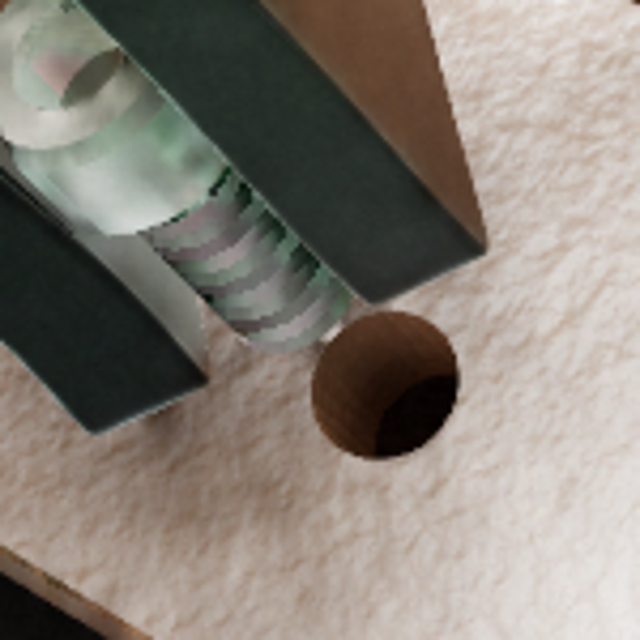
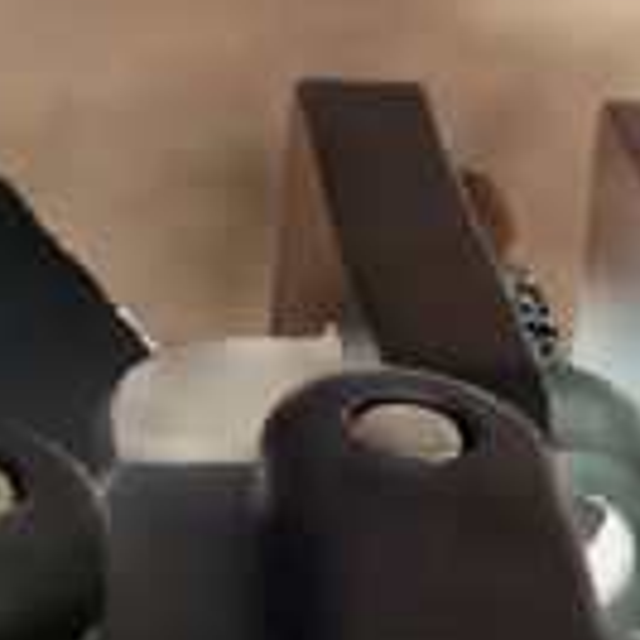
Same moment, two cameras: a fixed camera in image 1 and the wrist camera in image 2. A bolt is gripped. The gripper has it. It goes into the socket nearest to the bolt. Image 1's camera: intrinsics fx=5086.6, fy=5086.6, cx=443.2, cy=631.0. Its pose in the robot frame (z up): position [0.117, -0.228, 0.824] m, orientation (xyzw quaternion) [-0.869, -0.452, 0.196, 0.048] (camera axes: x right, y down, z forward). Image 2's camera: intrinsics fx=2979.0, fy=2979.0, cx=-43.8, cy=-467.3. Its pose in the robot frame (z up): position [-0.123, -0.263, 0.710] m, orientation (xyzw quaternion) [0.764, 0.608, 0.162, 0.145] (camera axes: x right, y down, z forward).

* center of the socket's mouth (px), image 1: (385, 385)
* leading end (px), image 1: (293, 290)
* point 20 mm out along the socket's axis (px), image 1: (267, 268)
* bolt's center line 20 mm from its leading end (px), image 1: (115, 101)
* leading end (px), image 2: (477, 319)
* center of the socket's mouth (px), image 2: (445, 228)
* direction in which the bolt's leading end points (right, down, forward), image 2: [0.00, -0.20, 0.98]
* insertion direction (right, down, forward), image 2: [-0.07, -0.42, 0.91]
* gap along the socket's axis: 11.1 mm
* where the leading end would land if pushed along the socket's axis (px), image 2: (434, 196)
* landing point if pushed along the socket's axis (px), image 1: (357, 354)
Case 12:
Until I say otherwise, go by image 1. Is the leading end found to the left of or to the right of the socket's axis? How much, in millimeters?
left, 1.6 mm
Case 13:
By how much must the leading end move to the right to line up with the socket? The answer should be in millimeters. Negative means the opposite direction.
1.6
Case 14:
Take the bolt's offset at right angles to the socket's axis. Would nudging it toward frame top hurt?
Yes
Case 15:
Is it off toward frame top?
Yes
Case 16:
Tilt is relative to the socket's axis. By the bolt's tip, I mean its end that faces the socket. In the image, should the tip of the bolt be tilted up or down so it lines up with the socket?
up
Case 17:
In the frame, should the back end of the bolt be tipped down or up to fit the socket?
down
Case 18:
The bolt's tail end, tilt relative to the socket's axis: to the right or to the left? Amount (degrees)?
left, 8°
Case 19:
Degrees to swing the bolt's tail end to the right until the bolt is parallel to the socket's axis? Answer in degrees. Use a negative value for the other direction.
8
